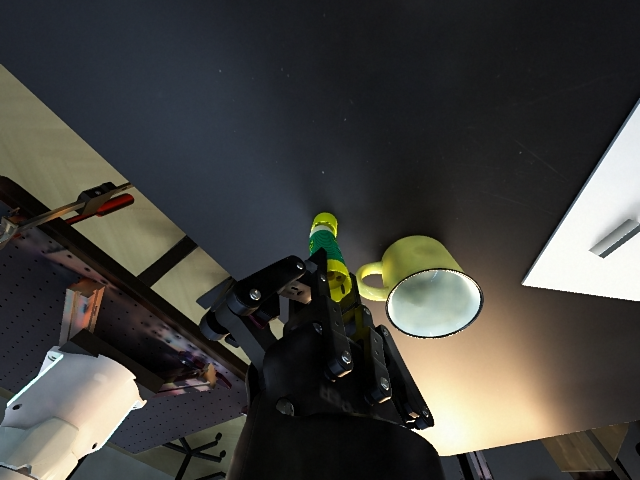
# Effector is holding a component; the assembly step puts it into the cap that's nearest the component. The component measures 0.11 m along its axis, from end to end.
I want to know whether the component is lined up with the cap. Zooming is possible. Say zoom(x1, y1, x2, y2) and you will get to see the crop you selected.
zoom(270, 190, 370, 290)
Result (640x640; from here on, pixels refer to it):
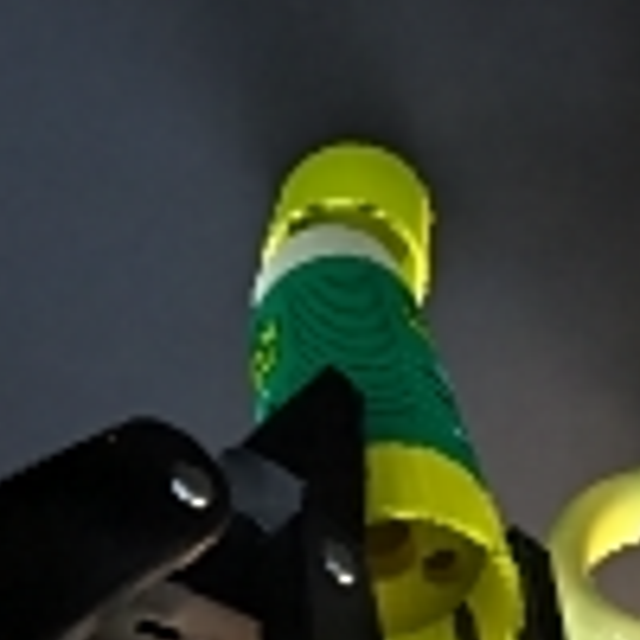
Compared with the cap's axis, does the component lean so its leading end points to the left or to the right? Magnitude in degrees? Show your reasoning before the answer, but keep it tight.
Leading end at (326, 287)
50 mm back along its center line: (352, 402)
If it were straight, that would be at (296, 434)
The difference has a component of 48.0 px to the right
At about 6.48 px/mm, that's 48.0 / 6.48 = 7.4 mm
Its rear end leans asin(7.4 / 50) = 9° that way, so its leading end points to the left
Answer: Left, 9 degrees
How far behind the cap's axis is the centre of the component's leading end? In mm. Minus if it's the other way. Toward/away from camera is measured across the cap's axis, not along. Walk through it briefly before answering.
Leading end at (326, 287), cap at (343, 274)
Gap along the axis ≈ 4.5 mm
Pushed straight in, it lands at (329, 276)
Its miss has a component of 4.8 px away from the viewer
Scale that way ≈ 4.79 px/mm
Offset = 4.8 / 4.79 = 1.0 mm
Answer: 1.0
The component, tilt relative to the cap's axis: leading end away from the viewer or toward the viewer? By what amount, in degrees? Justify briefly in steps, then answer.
Leading end at (326, 287)
50 mm back along its center line: (352, 402)
If it were straight, that would be at (296, 434)
The difference has a component of 37.9 px toward the viewer
At about 5.48 px/mm, that's 37.9 / 5.48 = 6.9 mm
Its rear end leans asin(6.9 / 50) = 8° that way, so its leading end points away from the viewer
Answer: Away, 8 degrees
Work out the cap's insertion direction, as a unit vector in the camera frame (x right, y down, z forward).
[0.10, -0.47, 0.88]
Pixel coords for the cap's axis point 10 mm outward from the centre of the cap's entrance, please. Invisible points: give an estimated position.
(338, 299)
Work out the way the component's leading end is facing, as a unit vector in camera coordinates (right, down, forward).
[-0.07, -0.37, 0.93]
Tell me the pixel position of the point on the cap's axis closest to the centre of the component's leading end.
(341, 285)
